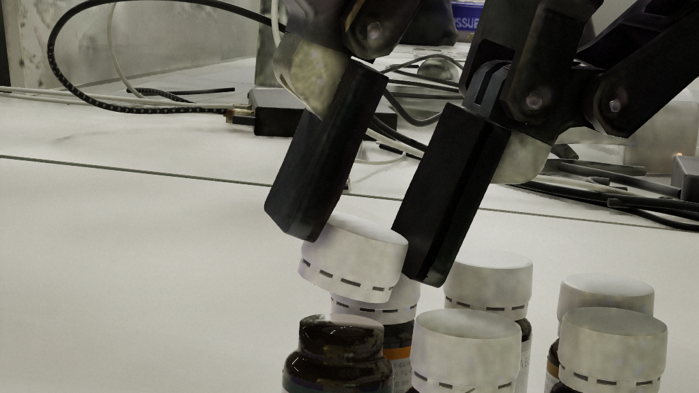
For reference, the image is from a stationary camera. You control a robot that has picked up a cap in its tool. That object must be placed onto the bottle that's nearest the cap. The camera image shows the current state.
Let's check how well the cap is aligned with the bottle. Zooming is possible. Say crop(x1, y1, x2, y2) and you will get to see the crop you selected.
crop(240, 190, 430, 380)
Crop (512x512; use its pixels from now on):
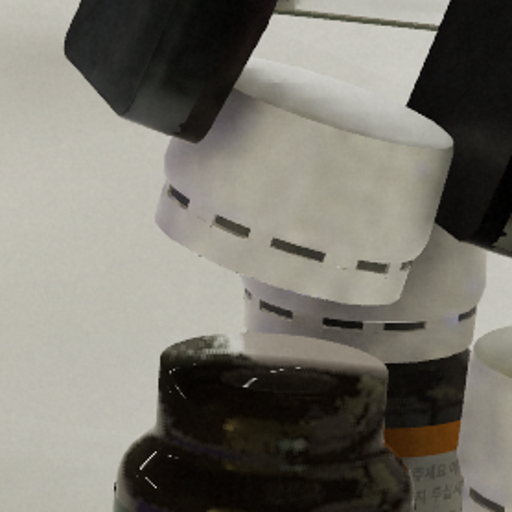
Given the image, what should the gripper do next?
Swing the cap's back end 14.1 deg to the left, pivoting on its lower end. Move the cap 2.3 mm toward the viewer. Then guide it straight on.
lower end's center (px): x=276, y=256
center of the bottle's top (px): x=274, y=364
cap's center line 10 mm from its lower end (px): x=315, y=140
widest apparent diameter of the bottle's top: 230 px
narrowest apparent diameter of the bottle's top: 65 px
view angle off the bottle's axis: 73.6 deg
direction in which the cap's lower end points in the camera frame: [-0.31, 0.94, 0.15]
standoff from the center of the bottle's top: 8.3 mm
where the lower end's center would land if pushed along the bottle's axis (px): x=269, y=356
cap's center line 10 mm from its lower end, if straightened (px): x=285, y=134
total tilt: 14.2 deg
